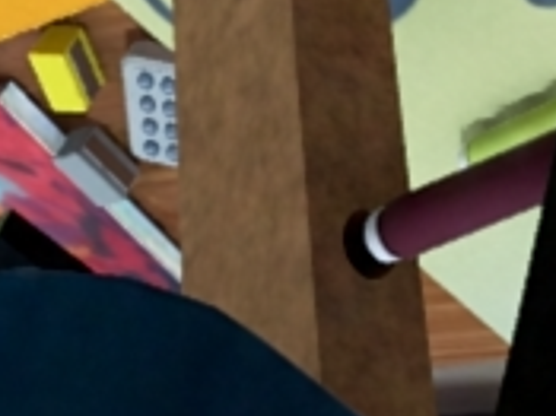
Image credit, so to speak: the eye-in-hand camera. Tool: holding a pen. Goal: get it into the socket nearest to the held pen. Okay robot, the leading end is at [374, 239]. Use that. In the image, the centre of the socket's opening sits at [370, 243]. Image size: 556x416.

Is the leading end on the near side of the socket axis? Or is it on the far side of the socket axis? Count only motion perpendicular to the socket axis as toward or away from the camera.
Near side

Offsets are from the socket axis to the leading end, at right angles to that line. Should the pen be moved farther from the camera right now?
Yes
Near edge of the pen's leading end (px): [358, 246]
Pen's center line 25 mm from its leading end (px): [529, 175]
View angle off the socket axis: 46°
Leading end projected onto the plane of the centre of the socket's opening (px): [360, 245]
